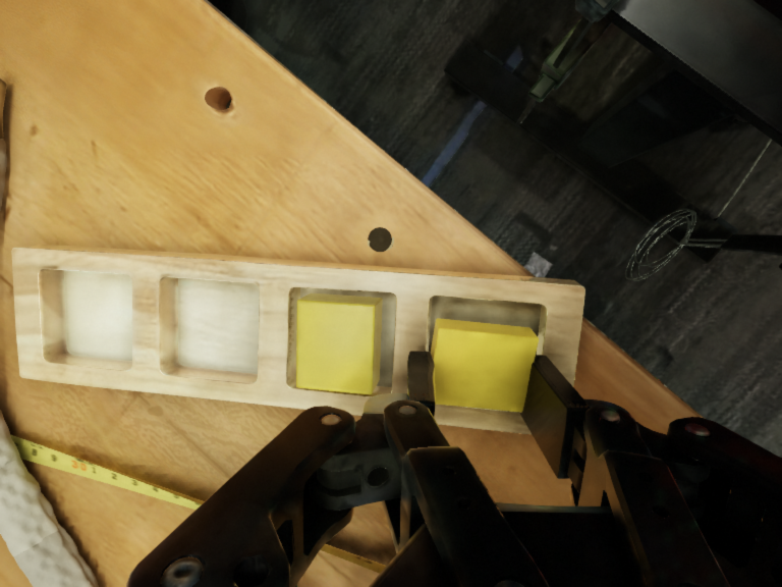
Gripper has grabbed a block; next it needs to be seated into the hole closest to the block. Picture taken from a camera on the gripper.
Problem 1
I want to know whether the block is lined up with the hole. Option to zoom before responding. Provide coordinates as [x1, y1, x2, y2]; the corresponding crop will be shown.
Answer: [300, 250, 570, 520]
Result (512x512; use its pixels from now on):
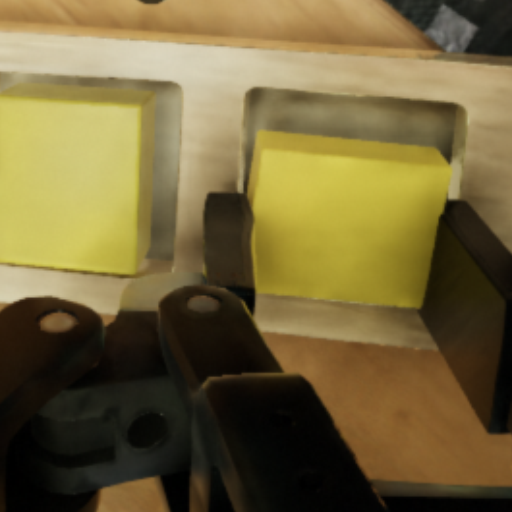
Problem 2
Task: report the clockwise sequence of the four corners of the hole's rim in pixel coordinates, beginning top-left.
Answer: (244, 85), (468, 103), (446, 312), (230, 288)
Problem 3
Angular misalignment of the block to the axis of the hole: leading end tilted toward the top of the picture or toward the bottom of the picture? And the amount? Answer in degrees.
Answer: up, 7.7 degrees
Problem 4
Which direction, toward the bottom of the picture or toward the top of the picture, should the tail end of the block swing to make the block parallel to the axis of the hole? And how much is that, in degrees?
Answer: up, 7.7 degrees
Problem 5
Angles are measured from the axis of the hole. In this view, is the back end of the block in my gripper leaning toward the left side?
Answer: No
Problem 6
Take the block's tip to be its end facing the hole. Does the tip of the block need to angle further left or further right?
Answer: Further right
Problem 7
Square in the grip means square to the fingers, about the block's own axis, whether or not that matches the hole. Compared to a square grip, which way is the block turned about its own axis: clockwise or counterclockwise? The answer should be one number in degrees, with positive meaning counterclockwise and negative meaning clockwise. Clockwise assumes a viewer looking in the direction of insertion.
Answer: -4.1
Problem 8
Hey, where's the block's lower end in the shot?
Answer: (334, 206)
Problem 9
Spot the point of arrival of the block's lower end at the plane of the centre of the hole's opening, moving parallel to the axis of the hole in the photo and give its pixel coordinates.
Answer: (333, 201)
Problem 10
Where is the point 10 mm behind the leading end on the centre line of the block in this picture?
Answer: (343, 230)
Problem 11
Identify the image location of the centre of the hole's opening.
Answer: (345, 198)
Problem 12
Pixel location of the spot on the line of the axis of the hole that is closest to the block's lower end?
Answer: (346, 204)
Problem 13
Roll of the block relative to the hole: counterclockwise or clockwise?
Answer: clockwise
